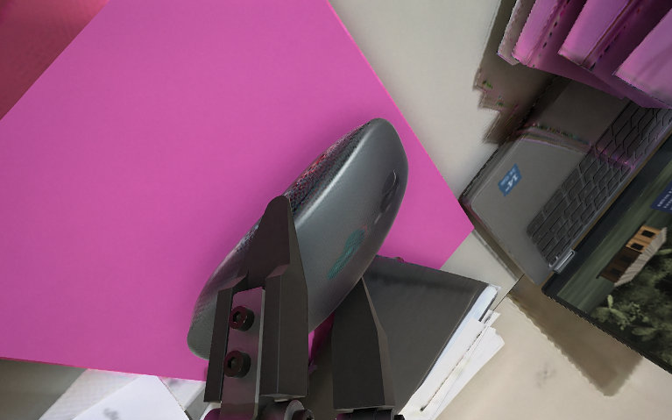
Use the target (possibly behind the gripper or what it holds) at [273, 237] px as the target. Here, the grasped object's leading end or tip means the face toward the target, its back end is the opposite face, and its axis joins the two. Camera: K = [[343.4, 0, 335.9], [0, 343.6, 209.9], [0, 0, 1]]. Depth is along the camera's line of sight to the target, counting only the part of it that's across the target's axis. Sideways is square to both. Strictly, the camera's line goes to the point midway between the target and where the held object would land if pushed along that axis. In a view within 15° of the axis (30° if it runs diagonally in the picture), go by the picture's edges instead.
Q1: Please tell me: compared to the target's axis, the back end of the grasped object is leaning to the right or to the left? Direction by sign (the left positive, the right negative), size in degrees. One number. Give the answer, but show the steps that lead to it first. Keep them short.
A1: Leading end at [304, 234]
20 mm back along its center line: [334, 261]
If it were straight, that would be at [329, 261]
The difference has a component of 4.1 px to the right
At about 2.7 px/mm, that's 4.1 / 2.7 = 1.5 mm
Its back end leans asin(1.5 / 20) = 4° that way, so its leading end points to the left
Answer: -4

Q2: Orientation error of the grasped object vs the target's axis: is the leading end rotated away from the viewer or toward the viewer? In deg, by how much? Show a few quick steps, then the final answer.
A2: If it were straight, the grasped object would be seen about 43° from end-on
It's seen about 49° from end-on
Its back end leans 49 - 43 = 6° away from the viewer, so its leading end points toward the viewer
Answer: toward, 6°

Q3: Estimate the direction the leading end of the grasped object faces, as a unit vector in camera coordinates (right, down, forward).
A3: [-0.62, -0.46, 0.63]

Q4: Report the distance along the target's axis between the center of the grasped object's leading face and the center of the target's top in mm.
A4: 8.8 mm

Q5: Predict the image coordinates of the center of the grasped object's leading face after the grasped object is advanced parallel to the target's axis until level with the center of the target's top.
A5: [294, 223]
